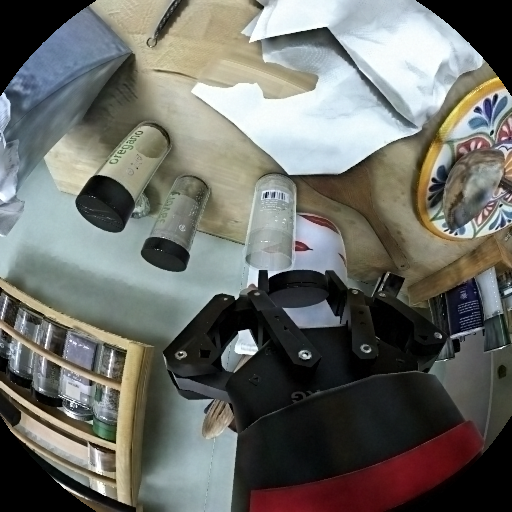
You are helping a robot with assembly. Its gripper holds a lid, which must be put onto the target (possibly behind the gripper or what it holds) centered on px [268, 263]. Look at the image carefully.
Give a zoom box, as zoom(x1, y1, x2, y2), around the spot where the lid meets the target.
zoom(180, 150, 380, 350)
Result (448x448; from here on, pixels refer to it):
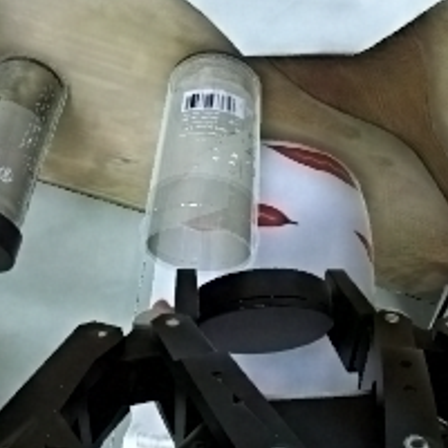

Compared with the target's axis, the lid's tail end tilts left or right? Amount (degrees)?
7 degrees right

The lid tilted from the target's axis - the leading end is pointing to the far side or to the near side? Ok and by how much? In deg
3 degrees to the far side

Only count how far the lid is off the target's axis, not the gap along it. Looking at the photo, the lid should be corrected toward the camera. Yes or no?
No

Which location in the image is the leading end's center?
(260, 300)

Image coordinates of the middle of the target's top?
(197, 253)

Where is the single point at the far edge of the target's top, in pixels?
(198, 277)

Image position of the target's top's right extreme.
(256, 258)

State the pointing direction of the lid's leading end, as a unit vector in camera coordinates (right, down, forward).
[0.01, -0.85, 0.52]

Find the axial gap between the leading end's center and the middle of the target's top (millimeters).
20

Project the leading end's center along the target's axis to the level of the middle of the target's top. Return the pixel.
(262, 252)

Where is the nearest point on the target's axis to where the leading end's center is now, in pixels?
(192, 300)
